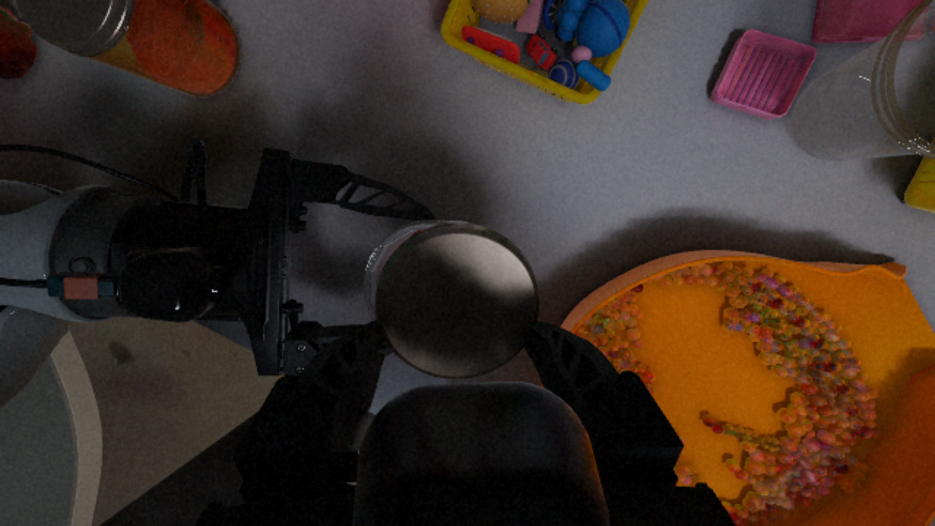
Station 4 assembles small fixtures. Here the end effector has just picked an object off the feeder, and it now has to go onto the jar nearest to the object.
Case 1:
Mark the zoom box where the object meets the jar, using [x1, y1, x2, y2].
[230, 120, 630, 520]
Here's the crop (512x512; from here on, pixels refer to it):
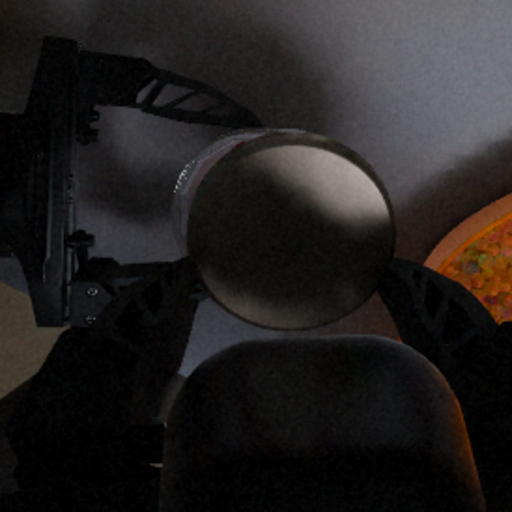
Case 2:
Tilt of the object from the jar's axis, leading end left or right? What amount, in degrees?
left, 12°
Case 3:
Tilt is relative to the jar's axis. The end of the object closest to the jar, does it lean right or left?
It leans left.
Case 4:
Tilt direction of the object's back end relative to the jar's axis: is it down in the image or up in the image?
down
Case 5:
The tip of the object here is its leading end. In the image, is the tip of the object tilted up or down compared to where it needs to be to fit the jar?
up
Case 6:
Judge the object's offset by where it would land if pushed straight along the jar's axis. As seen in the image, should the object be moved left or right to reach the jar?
Left
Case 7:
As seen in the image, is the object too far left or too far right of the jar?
Too far right
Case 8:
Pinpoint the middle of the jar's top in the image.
(252, 219)
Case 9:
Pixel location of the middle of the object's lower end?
(292, 232)
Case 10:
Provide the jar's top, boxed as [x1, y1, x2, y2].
[169, 130, 340, 303]
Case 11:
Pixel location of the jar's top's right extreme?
(340, 222)
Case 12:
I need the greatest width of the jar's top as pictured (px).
176 px
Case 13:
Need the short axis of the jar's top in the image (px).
166 px
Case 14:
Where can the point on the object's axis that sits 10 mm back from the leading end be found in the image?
(292, 242)
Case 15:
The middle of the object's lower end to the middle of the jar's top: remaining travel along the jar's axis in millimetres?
Can't tell exactly from this far: about 8 to 30 mm. A closer look would help.
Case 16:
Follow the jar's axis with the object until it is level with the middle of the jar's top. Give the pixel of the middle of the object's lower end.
(300, 222)
